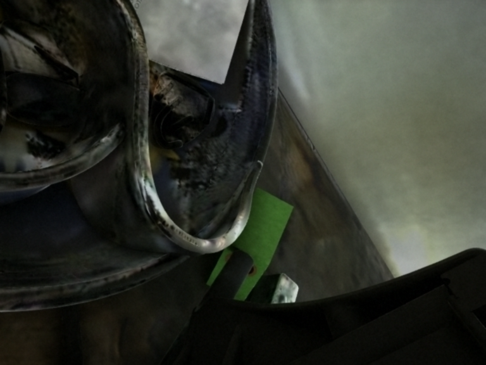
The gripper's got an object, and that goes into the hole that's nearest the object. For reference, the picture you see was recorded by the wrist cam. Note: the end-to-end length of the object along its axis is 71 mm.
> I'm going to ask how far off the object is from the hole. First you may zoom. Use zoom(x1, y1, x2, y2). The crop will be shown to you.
zoom(190, 200, 300, 310)
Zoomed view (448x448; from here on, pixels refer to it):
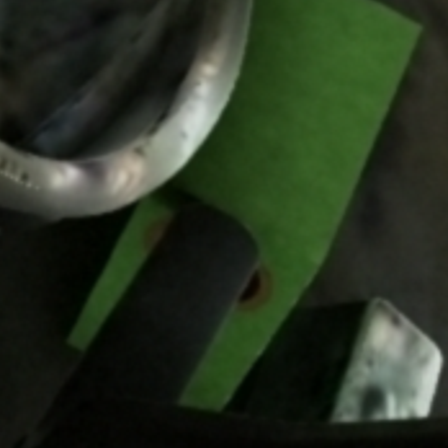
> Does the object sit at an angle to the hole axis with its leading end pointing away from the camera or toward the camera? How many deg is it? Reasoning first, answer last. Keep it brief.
Leading end at (223, 229)
20 mm back along its center line: (143, 360)
If it were straight, that would be at (158, 360)
The difference has a component of 7.8 px away from the camera
At about 5.06 px/mm, that's 7.8 / 5.06 = 1.5 mm
Its rear end leans asin(1.5 / 20) = 4° that way, so its leading end points toward the camera
Final answer: 4° toward
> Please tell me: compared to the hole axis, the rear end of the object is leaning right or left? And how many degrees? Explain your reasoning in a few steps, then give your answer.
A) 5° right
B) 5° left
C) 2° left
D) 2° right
Leading end at (223, 229)
20 mm back along its center line: (143, 360)
If it were straight, that would be at (158, 360)
The difference has a component of 14.2 px left
At about 9.09 px/mm, that's 14.2 / 9.09 = 1.6 mm
Its rear end leans asin(1.6 / 20) = 5° that way, so its leading end points right
Final answer: B
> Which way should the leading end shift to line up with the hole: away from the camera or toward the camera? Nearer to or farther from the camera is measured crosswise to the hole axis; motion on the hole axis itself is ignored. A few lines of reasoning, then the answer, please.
Leading end at (223, 229), hole at (207, 264)
Gap along the axis ≈ 1.3 mm
Pushed straight in, it lands at (226, 221)
Its miss has a component of 47.1 px toward the camera
Scale that way ≈ 5.07 px/mm
Offset = 47.1 / 5.07 = 9.3 mm
Final answer: Away
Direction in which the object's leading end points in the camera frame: [0.45, -0.61, 0.66]
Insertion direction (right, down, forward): [0.36, -0.60, 0.72]
